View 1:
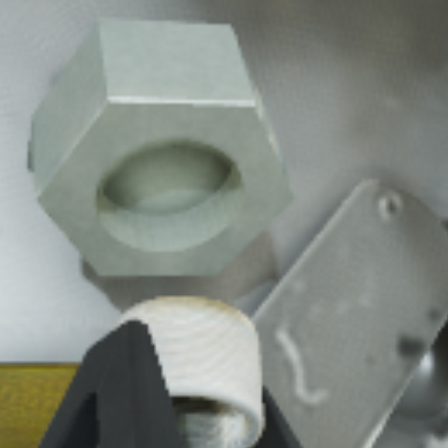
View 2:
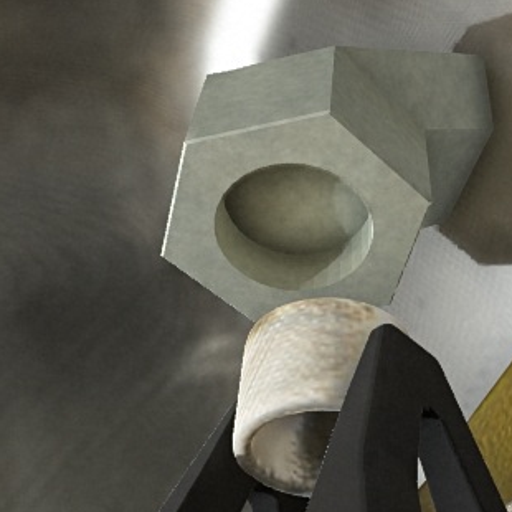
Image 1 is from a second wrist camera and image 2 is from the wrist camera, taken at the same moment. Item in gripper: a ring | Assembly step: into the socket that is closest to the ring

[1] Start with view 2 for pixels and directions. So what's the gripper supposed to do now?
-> Tilt the ring's rear end 9 deg to the near side, pivoting on its leading end. Move the ring 8.6 mm left and 1.8 mm to the near side. Then push it straight in.
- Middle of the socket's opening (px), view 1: [170, 199]
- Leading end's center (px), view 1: [184, 340]
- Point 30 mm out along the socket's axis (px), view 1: [190, 306]
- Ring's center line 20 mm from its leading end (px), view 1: [182, 430]
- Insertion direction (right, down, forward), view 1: [-0.16, -0.77, 0.62]
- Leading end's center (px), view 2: [329, 350]
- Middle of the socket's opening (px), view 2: [293, 230]
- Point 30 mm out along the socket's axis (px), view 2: [281, 332]
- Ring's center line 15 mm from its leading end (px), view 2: [326, 425]
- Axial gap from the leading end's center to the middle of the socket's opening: 31.5 mm
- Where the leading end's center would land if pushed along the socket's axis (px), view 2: [335, 240]
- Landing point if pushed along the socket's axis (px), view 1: [165, 229]
